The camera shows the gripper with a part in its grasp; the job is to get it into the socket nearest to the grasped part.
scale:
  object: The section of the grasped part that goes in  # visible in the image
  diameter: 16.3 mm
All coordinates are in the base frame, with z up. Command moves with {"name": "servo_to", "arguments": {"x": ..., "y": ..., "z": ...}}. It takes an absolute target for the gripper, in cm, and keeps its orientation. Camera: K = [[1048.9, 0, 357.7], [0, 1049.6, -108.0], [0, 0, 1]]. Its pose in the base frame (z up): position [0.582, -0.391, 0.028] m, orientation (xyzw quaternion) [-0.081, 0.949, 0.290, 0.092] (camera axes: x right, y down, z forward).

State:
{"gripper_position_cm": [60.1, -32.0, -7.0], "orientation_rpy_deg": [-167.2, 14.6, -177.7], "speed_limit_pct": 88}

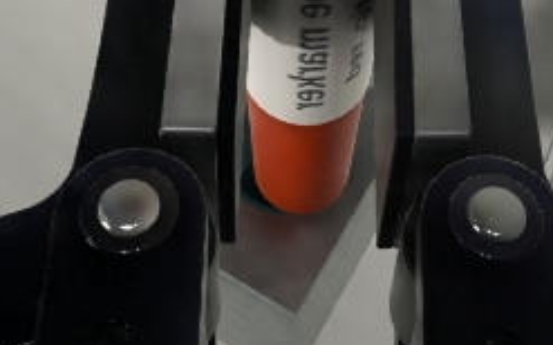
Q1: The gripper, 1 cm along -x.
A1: {"name": "servo_to", "arguments": {"x": 59.1, "y": -32.0, "z": -7.0}}
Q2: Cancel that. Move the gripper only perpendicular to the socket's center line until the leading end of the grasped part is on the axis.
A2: {"name": "servo_to", "arguments": {"x": 60.5, "y": -32.1, "z": -7.2}}
